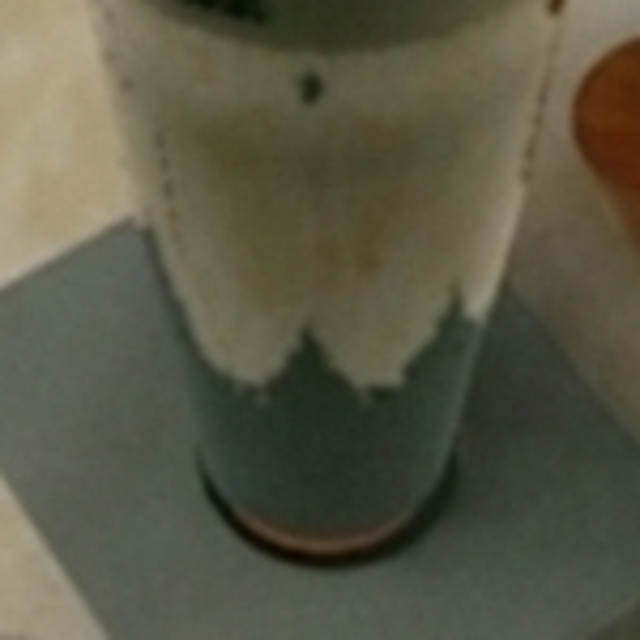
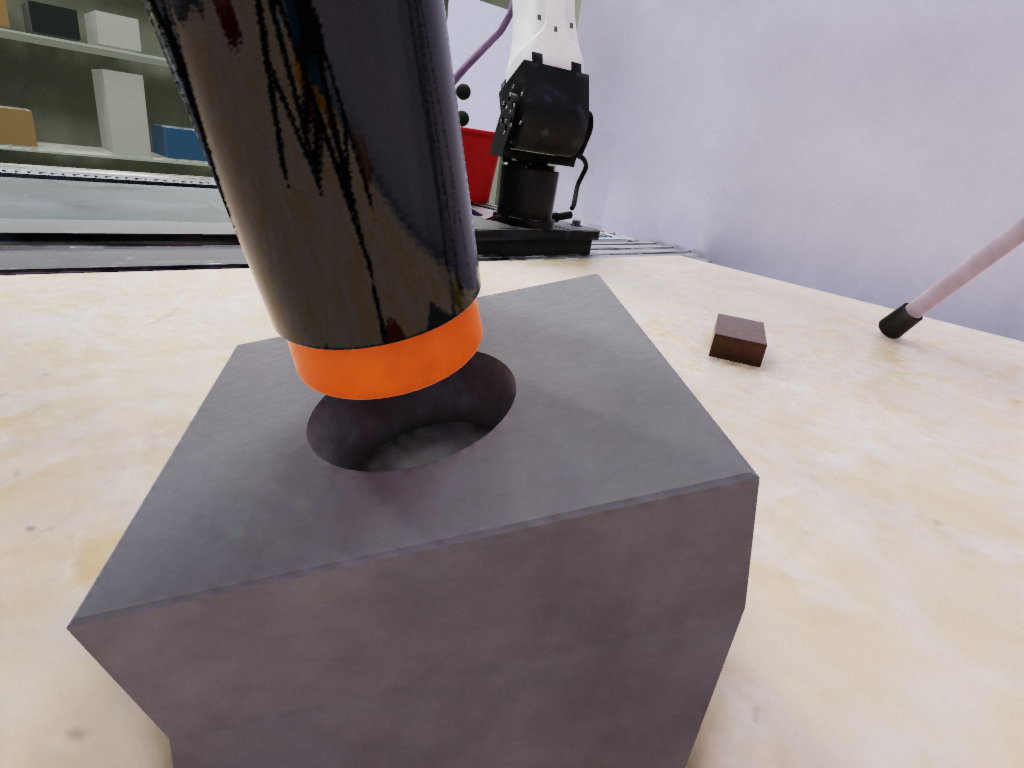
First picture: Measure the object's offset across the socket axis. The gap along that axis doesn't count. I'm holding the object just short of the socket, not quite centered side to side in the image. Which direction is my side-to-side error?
Leftward.

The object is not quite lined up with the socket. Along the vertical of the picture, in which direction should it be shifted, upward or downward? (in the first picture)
Upward

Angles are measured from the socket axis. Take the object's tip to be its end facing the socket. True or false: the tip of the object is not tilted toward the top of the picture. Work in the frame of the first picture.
True

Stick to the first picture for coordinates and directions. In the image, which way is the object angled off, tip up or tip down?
Tip down

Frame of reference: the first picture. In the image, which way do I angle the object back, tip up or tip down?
Tip up
